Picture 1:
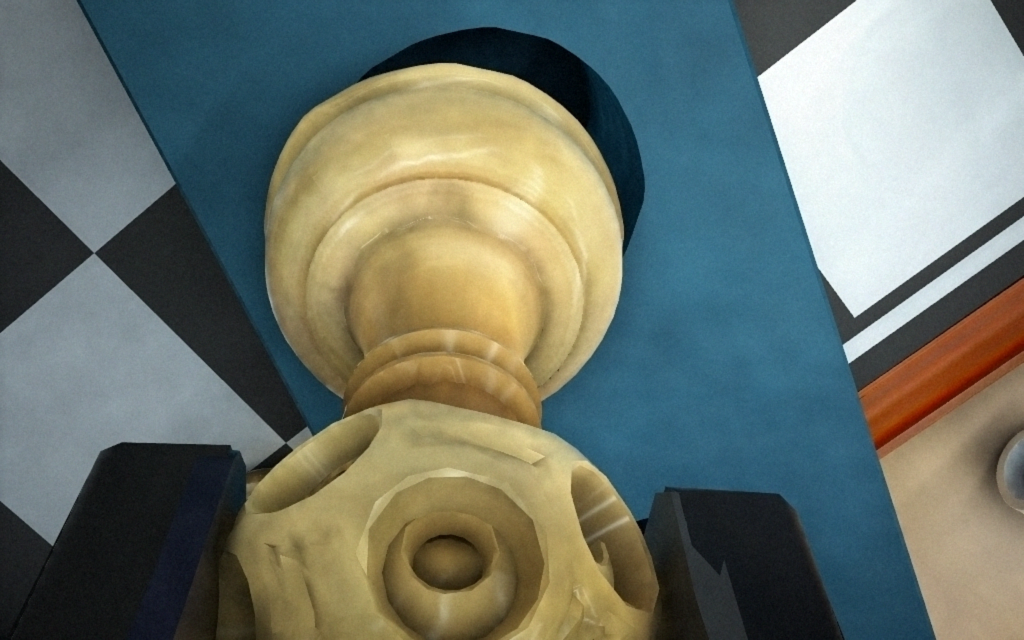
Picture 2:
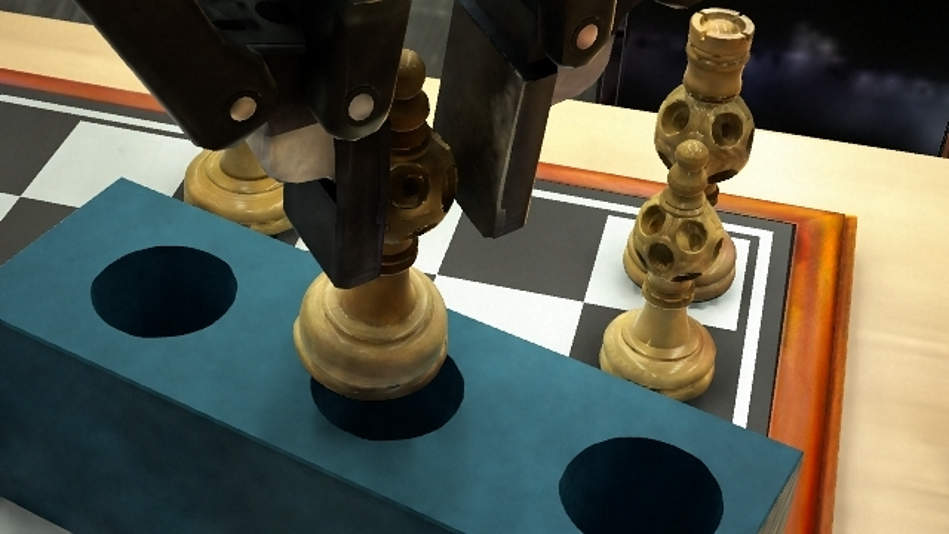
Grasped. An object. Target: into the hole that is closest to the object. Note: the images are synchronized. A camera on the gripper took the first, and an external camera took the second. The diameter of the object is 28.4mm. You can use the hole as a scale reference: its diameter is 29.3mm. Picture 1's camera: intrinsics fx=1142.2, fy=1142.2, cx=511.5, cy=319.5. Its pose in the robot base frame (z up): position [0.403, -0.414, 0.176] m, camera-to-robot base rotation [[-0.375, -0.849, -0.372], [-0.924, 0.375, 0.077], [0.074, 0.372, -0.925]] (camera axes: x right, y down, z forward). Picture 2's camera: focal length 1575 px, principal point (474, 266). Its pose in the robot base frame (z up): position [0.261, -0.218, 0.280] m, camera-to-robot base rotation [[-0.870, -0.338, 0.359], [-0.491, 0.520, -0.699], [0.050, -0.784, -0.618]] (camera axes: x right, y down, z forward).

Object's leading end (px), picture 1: (443, 231)
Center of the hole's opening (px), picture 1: (482, 193)
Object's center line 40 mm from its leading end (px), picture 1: (431, 583)
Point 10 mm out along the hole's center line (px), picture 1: (488, 225)
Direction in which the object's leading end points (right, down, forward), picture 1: [-0.04, -0.51, 0.86]
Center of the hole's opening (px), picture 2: (387, 386)
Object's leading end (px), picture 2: (370, 343)
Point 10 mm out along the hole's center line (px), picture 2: (388, 346)
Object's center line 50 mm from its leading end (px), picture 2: (392, 143)
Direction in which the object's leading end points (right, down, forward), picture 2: [-0.12, 0.68, 0.72]
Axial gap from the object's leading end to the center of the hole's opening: 12.6 mm
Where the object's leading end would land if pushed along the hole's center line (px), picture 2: (370, 393)
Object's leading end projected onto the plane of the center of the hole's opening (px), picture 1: (440, 189)

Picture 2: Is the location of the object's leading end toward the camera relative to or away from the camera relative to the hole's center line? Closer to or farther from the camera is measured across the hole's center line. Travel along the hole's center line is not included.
Toward

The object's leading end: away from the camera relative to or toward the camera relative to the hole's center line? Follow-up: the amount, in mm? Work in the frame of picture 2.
Toward, 2.0 mm

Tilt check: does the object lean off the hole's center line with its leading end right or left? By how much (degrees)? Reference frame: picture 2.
Left, 4 degrees

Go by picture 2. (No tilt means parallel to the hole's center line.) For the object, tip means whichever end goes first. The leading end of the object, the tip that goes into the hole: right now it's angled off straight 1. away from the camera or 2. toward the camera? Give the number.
1

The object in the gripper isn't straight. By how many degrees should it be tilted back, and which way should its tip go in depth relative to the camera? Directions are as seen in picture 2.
9°, tip toward the camera

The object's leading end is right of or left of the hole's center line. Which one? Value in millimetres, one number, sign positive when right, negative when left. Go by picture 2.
-3.3

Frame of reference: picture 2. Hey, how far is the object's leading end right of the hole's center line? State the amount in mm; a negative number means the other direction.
-3.3

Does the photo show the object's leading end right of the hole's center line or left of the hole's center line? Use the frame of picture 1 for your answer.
Left
